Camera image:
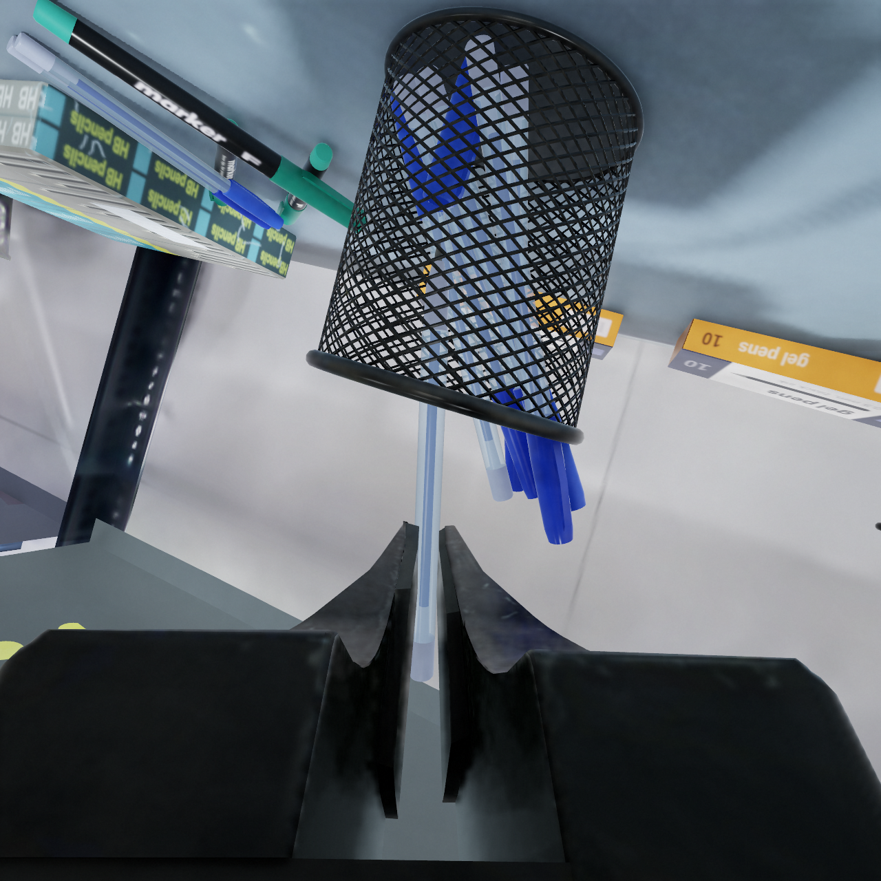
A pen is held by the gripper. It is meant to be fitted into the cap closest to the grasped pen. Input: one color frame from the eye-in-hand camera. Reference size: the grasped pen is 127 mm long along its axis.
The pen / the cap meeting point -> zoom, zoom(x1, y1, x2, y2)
zoom(310, 190, 520, 400)
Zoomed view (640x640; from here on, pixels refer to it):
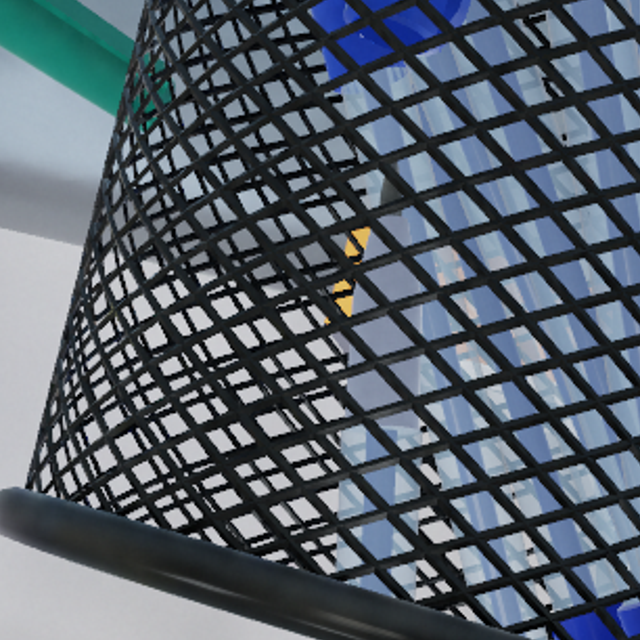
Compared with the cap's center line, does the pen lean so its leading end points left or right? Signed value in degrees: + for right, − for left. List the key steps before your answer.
Leading end at (393, 151)
20 mm back along its center line: (383, 375)
If it were straight, that would be at (331, 366)
The difference has a component of 52.9 px right
At about 10.87 px/mm, that's 52.9 / 10.87 = 4.9 mm
Its rear end leans asin(4.9 / 20) = 14° that way, so its leading end points left
Answer: -14
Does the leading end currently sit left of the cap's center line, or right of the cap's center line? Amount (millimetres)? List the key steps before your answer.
Leading end at (393, 151), cap at (391, 34)
Gap along the axis ≈ 10.8 mm
Pushed straight in, it lands at (427, 33)
Its miss has a component of 34.6 px right
Scale that way ≈ 11.03 px/mm
Offset = 34.6 / 11.03 = 3.1 mm
Answer: Right, 3.1 mm
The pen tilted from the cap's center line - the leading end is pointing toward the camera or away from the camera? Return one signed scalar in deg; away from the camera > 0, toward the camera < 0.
+2
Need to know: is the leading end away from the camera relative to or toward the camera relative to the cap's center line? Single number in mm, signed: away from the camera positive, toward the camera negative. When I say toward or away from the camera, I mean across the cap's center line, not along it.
-3.3
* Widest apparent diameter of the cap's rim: 83 px
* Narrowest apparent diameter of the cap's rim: 29 px
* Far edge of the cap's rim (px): (387, 48)
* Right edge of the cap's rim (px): (430, 48)
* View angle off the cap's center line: 71 degrees
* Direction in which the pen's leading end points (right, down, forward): [0.04, -0.99, -0.09]
